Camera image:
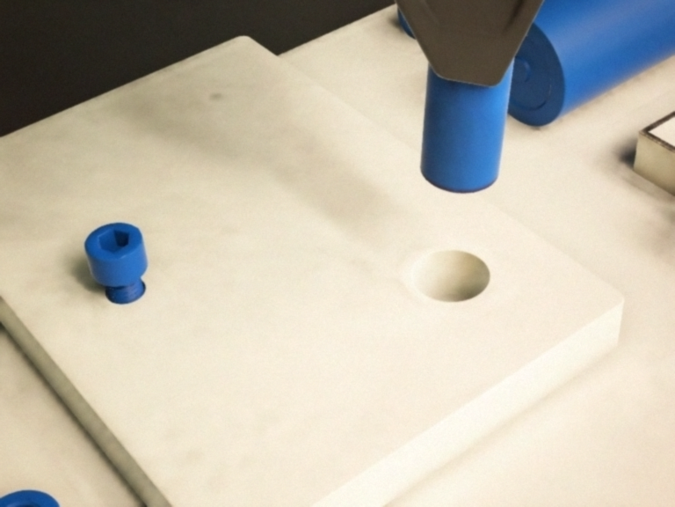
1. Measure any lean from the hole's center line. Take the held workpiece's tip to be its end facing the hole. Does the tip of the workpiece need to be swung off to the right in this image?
Yes.

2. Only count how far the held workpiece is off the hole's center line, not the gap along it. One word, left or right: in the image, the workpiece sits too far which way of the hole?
right

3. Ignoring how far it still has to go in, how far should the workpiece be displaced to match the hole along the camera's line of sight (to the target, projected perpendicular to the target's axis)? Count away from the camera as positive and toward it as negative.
+5.8 mm

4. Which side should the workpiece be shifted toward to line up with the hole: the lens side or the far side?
the far side

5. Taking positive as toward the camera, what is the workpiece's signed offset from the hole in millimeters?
+5.8 mm
